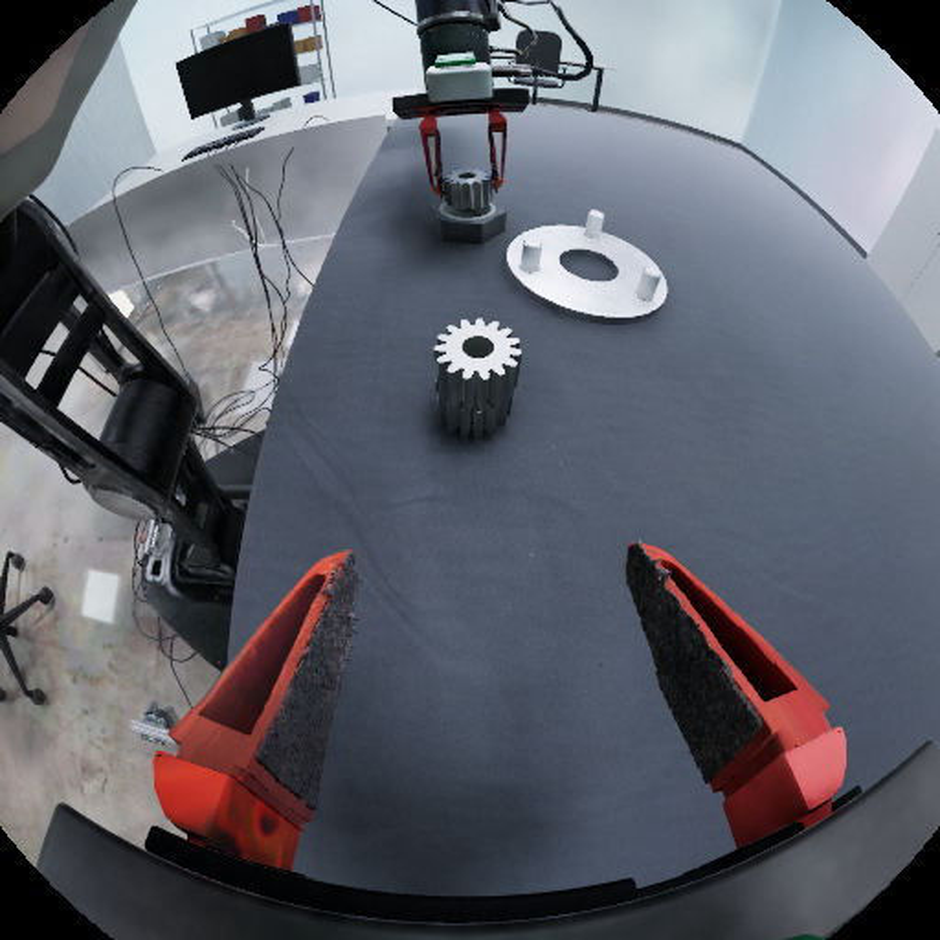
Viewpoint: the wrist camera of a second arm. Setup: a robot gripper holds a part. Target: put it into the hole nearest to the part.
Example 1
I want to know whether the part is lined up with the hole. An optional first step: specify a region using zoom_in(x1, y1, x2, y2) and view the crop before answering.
zoom_in(370, 70, 560, 260)
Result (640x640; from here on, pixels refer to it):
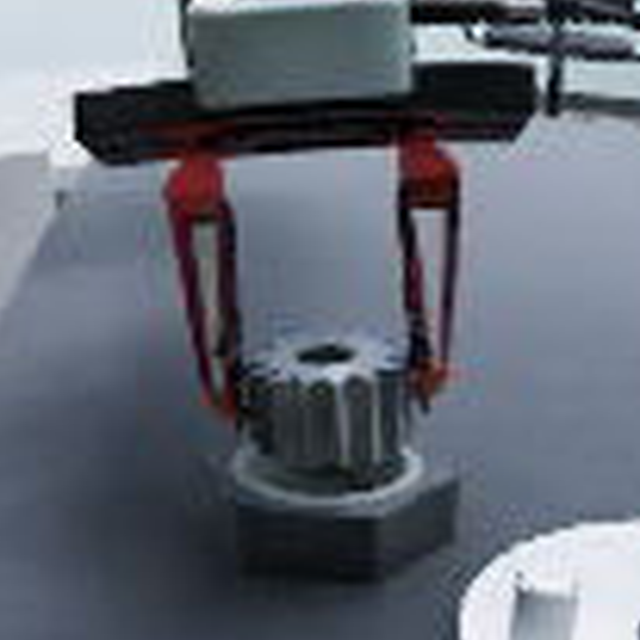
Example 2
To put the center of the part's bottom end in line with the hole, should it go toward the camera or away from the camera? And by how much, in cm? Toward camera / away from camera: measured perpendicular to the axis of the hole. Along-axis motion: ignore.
Unclear from this view: somewhere between 1.00 cm toward and 0.80 cm away. I'd look again from closer, or from another side.
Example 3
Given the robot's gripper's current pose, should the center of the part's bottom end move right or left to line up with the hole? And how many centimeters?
0.18 cm left
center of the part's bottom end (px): [333, 437]
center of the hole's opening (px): [326, 463]
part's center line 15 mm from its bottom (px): [329, 389]
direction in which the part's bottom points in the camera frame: [0.07, 0.46, 0.89]
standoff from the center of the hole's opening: 0.88 cm
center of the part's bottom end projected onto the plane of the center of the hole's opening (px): [333, 465]
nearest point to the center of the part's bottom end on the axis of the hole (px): [326, 435]
